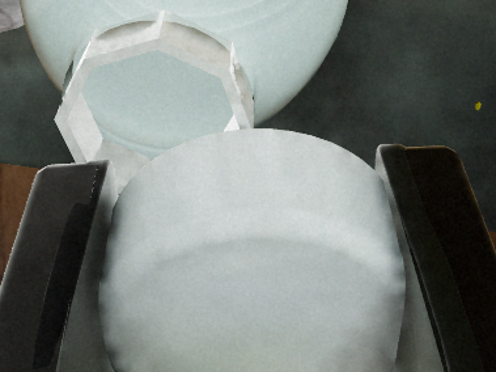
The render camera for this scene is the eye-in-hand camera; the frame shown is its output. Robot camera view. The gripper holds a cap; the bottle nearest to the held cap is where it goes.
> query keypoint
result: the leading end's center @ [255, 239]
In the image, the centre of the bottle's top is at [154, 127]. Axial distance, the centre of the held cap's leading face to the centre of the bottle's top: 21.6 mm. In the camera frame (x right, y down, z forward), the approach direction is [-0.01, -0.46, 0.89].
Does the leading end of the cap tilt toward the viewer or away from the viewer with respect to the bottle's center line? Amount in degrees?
toward, 6°

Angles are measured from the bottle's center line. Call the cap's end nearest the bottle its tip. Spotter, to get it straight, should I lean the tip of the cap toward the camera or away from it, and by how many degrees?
Away from the camera, 6°

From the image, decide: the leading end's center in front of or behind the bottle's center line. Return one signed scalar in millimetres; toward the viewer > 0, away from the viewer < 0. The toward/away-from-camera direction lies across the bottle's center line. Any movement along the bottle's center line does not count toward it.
2

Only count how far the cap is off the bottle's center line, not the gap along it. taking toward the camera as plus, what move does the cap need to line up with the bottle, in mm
-2 mm

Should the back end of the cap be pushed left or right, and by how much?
Left, 2°

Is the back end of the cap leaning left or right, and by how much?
Right, 2°

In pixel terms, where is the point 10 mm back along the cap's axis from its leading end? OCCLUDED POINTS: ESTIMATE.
[258, 321]

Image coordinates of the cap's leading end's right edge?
[397, 247]

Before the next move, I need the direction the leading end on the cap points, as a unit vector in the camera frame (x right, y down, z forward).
[-0.03, -0.56, 0.83]

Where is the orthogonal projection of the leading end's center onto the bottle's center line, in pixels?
[133, 242]

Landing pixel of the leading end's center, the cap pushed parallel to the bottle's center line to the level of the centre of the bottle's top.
[253, 125]
